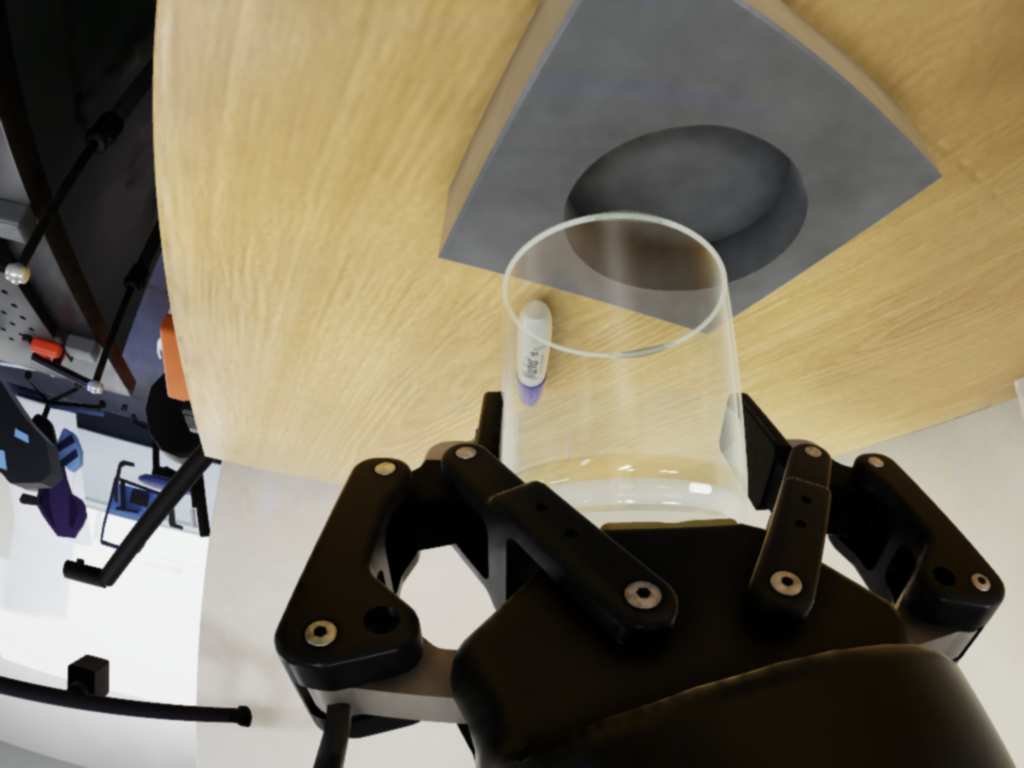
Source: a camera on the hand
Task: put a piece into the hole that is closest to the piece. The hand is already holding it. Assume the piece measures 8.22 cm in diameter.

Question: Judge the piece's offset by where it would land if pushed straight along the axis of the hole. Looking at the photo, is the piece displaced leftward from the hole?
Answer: Yes
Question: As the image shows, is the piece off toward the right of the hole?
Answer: No
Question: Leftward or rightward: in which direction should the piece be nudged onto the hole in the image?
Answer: Rightward
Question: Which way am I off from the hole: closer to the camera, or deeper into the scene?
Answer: Deeper into the scene.
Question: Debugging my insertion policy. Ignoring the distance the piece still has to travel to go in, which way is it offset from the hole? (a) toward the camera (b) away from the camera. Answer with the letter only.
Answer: b
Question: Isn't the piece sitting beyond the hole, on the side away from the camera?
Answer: Yes
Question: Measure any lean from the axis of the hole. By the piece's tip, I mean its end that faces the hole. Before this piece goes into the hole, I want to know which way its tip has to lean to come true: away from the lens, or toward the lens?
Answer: Toward the lens
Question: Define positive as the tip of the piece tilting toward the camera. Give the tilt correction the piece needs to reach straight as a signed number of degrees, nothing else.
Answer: 5.7
